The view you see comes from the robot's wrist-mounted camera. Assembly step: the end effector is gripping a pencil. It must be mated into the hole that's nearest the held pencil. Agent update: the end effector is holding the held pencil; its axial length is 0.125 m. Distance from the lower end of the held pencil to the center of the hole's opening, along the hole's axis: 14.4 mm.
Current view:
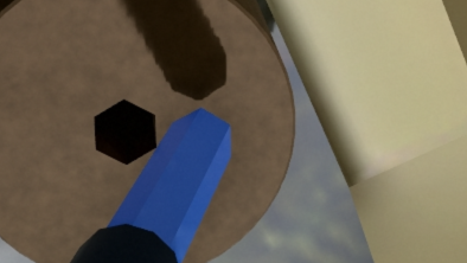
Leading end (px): (201, 139)
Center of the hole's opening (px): (125, 132)
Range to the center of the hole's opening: 20.4 cm
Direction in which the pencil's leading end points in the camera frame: [0.16, -0.32, 0.94]
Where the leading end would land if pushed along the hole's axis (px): (194, 103)
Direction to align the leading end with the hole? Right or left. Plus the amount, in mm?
Left, 10.7 mm
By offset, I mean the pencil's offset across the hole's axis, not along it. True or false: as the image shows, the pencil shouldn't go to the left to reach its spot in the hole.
False
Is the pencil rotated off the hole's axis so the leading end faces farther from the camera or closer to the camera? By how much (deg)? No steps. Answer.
Farther, 4.4°
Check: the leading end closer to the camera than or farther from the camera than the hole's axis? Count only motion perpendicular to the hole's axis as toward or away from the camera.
Closer
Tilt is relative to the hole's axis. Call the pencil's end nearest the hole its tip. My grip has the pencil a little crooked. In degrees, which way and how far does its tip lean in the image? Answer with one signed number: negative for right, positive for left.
-14.3°
